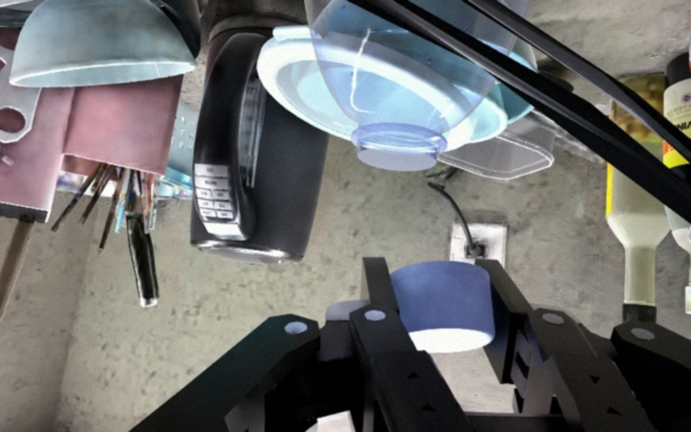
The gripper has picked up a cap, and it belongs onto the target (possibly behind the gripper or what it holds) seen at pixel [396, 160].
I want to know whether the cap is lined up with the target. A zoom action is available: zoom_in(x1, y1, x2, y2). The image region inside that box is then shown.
zoom_in(330, 100, 640, 410)
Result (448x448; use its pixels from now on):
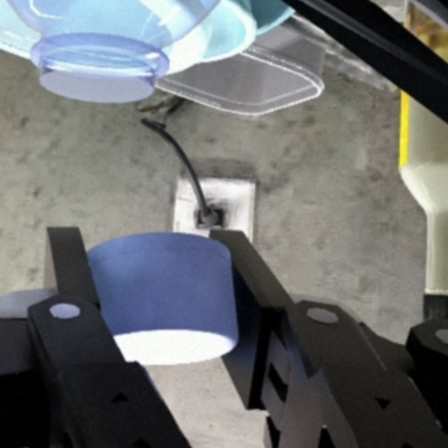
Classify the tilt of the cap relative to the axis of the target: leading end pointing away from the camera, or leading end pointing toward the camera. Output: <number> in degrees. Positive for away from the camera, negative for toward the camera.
16
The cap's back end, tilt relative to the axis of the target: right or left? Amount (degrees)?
8° right
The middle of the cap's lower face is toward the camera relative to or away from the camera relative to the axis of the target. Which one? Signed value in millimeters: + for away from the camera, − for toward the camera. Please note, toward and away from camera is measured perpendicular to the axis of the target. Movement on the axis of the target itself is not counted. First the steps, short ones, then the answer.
Leading end at [154, 259], target at [95, 86]
Gap along the axis ≈ 36.3 mm
Pushed straight on, it lands at [169, 90]
Its miss has a component of 2.2 px toward the camera
Scale that way ≈ 1.35 px/mm
Offset = 2.2 / 1.35 = 1.6 mm
So: -1.6
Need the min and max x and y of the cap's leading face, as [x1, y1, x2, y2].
[81, 231, 230, 282]
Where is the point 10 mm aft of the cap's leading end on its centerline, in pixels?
[158, 306]
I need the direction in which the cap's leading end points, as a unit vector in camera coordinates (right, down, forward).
[0.01, -0.89, 0.46]
